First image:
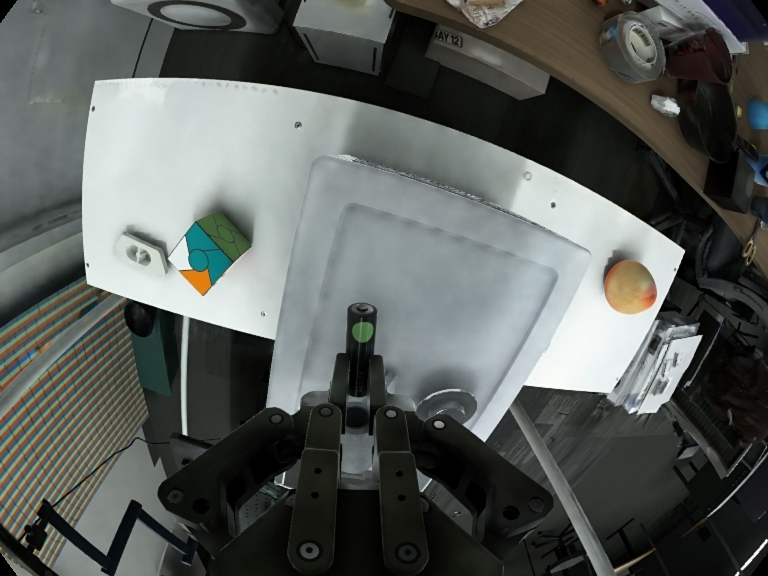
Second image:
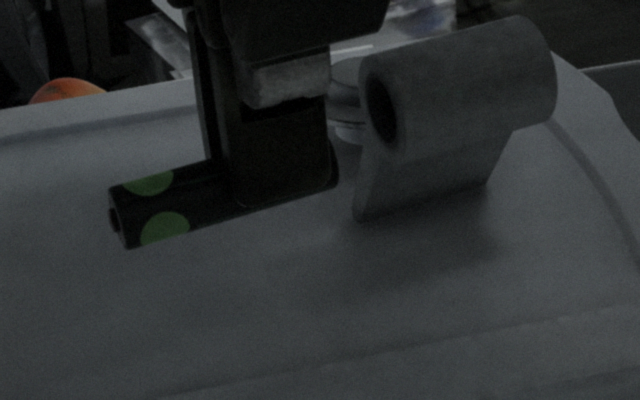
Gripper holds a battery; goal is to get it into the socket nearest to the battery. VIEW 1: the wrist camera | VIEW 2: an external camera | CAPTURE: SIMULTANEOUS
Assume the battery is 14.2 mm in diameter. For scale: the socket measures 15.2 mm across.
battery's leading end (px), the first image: (357, 389)
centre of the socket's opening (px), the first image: (355, 417)
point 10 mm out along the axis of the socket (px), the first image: (356, 404)
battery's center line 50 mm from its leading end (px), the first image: (362, 307)
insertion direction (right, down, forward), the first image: [-0.09, 0.91, 0.40]
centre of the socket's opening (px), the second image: (381, 110)
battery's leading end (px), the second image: (328, 157)
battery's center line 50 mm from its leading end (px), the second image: (113, 220)
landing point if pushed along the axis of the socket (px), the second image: (383, 141)
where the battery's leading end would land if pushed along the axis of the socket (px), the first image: (356, 407)
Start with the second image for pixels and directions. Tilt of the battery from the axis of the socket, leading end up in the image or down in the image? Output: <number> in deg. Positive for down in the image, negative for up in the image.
0
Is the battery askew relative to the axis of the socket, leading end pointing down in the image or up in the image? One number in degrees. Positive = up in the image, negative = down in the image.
0
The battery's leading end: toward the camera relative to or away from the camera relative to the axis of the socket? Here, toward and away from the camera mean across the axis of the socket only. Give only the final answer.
away
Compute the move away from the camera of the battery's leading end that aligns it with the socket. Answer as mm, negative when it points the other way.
-4
